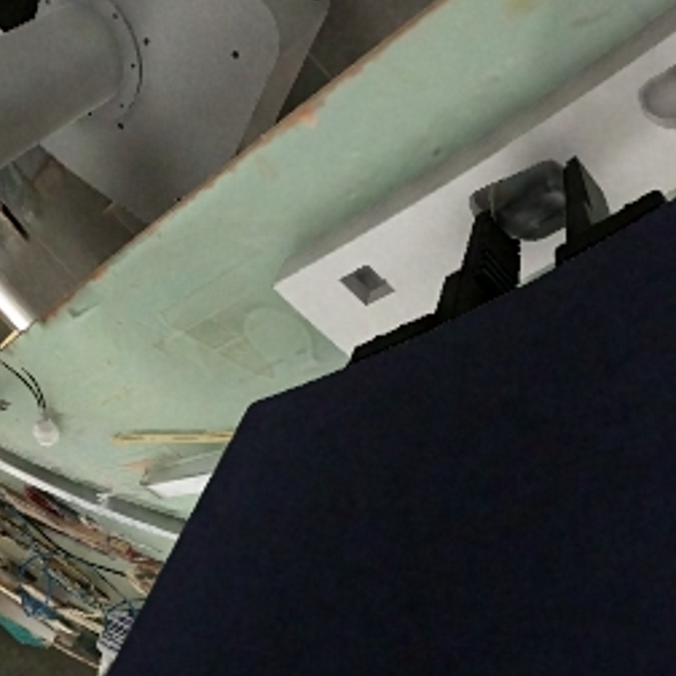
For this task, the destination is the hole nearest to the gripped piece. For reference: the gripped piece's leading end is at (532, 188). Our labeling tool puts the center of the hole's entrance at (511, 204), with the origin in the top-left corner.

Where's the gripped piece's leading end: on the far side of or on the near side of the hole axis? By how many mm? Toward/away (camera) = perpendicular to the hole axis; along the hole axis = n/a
Near side, 11.0 mm

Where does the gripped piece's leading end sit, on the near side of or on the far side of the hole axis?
Near side

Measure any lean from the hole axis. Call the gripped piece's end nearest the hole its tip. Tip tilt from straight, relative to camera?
6° toward the camera.

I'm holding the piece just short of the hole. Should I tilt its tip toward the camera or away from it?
Away from the camera.
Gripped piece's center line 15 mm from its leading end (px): (537, 218)
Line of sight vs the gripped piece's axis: 39°
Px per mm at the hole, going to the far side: 2.4
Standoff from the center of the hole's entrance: 7.6 mm
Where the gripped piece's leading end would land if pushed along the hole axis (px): (532, 177)
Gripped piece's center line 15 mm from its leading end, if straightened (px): (533, 214)
